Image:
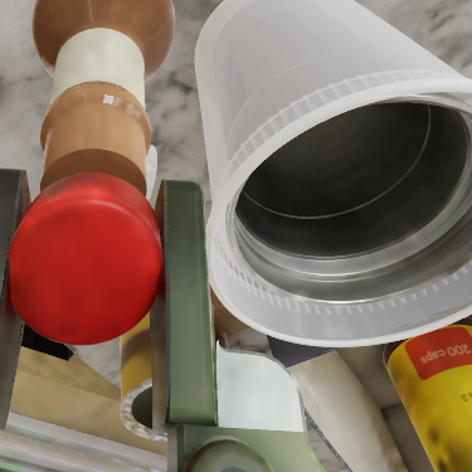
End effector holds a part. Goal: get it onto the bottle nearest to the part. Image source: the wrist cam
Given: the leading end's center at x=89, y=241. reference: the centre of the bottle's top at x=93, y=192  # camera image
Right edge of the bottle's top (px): x=147, y=193
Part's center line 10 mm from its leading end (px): x=88, y=270
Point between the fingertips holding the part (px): x=96, y=199
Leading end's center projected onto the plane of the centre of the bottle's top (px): x=91, y=170
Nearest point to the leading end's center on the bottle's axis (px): x=92, y=264
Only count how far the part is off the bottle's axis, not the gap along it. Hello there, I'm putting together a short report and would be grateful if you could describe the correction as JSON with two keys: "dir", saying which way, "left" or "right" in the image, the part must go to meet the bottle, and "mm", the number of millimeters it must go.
{"dir": "right", "mm": 0.6}
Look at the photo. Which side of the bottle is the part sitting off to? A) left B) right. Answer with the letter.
A
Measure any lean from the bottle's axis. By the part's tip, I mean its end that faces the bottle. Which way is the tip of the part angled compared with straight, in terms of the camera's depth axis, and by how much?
Away from the camera, 20°
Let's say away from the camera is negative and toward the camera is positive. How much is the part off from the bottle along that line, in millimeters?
+5.7 mm
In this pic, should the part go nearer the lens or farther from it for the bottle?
Farther
